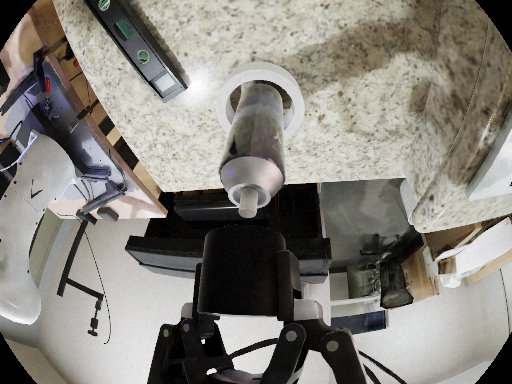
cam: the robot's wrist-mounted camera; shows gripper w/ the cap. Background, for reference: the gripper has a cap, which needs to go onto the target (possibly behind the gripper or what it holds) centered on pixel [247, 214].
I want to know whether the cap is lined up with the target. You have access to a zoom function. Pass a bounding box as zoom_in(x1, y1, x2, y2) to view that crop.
zoom_in(180, 180, 310, 310)
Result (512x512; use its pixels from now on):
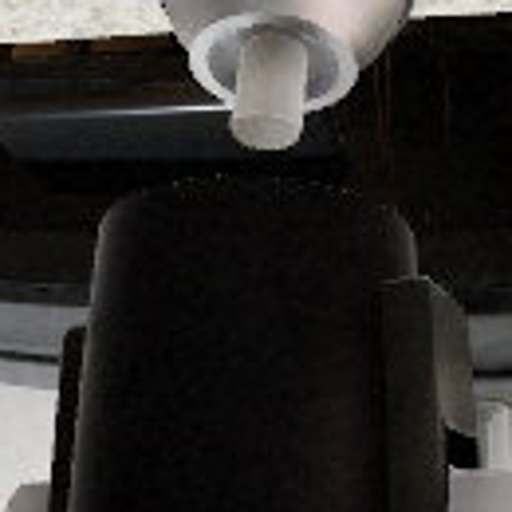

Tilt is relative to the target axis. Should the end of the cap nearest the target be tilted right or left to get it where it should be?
right

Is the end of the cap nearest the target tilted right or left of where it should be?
left

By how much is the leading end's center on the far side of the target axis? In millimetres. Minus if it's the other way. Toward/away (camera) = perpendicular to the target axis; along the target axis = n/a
6

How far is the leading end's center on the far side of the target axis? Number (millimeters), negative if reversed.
6

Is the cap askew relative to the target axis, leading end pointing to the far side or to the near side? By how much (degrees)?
near side, 1°

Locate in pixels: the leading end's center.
(256, 247)

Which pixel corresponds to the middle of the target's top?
(264, 134)

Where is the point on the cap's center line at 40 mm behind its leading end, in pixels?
(247, 492)

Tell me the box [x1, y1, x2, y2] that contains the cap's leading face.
[101, 175, 414, 296]

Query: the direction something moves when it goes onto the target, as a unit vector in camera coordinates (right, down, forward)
[0.08, -0.79, 0.61]

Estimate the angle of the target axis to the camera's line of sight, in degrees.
59°

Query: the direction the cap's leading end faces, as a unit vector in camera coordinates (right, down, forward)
[0.01, -0.80, 0.60]

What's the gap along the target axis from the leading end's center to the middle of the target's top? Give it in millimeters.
18 mm

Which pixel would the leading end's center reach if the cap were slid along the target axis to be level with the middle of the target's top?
(266, 154)

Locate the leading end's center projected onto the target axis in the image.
(253, 230)
